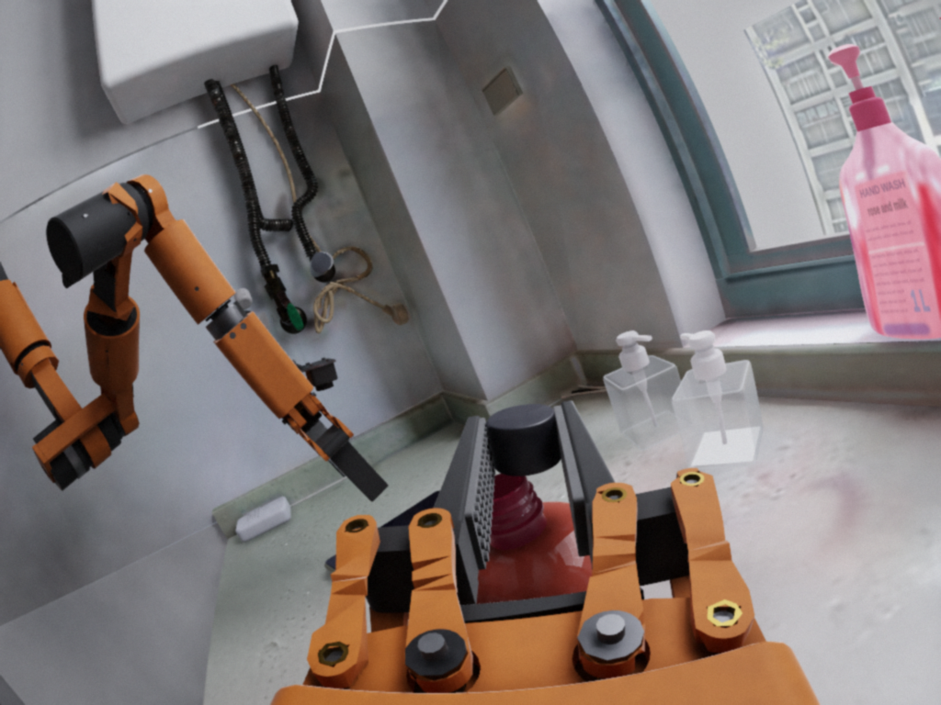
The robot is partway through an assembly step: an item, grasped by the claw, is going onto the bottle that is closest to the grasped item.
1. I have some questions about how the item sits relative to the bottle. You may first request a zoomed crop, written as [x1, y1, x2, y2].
[460, 360, 640, 540]
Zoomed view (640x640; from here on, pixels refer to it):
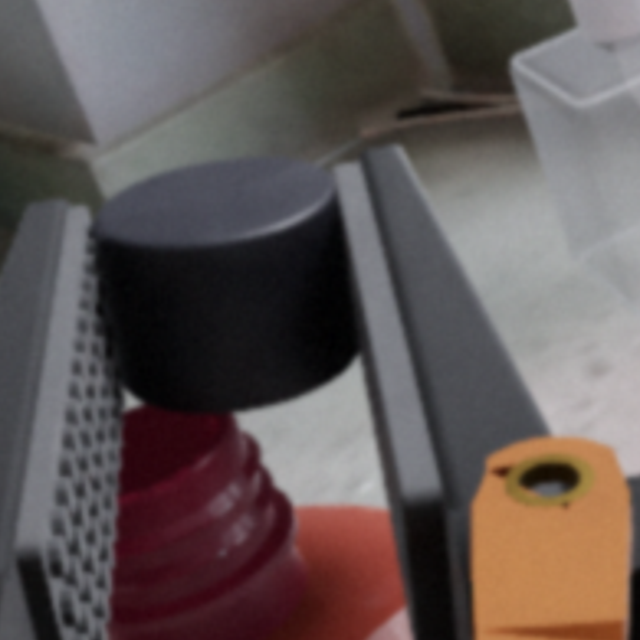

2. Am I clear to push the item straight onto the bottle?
Not yet. Swing the item's back end 11.5° to the left, pivoting on its leading end. Move the item 1.41 cm to the left and 0.43 cm nearer to the camera. Then slide it straight on.
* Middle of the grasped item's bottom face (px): (241, 358)
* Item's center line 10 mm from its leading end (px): (227, 273)
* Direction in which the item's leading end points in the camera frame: [0.19, 0.97, 0.18]
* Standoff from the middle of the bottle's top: 0.31 cm
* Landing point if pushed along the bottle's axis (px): (251, 382)
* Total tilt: 11.6°
